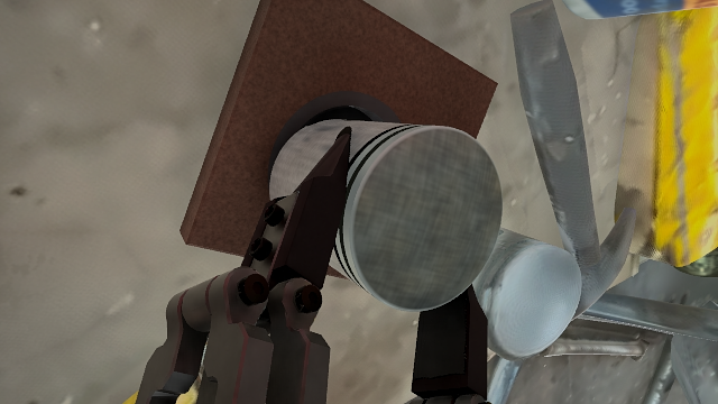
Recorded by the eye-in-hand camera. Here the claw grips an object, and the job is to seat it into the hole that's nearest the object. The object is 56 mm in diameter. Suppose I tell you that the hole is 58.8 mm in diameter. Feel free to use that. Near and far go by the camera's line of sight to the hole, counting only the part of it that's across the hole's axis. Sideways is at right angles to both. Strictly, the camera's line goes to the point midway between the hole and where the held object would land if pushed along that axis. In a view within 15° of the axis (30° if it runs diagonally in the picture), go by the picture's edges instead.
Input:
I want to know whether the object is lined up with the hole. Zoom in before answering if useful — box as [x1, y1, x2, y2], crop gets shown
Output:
[170, 10, 540, 380]
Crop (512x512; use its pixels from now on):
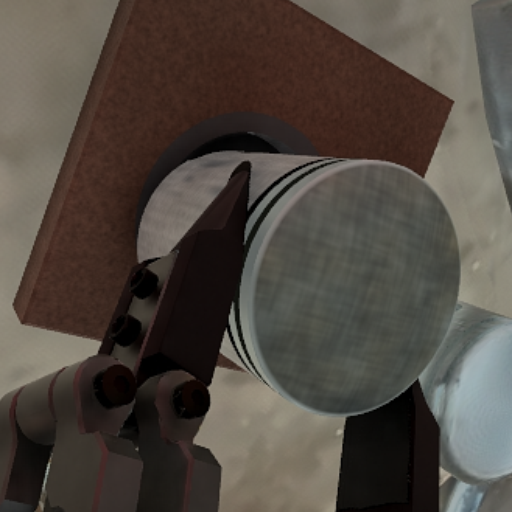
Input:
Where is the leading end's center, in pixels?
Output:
(226, 243)
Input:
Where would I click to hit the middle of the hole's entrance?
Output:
(243, 225)
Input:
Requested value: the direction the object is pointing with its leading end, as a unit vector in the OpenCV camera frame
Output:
[-0.48, -0.18, 0.86]
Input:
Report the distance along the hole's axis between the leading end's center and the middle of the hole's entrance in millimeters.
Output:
7.3 mm
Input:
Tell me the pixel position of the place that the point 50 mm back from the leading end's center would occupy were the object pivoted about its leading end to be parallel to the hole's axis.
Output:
(314, 287)
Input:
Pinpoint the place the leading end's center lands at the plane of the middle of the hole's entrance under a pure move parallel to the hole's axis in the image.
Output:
(216, 238)
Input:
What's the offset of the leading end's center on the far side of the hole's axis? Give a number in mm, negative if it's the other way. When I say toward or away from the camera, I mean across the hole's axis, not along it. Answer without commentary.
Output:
-6.7
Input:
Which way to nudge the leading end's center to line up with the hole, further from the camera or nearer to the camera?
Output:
further
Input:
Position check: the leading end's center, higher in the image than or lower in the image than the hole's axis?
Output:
lower
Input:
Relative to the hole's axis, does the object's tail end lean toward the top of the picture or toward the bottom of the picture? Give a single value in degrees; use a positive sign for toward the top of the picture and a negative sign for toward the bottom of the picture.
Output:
3
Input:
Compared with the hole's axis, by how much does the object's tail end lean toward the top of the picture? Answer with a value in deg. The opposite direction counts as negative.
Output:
3
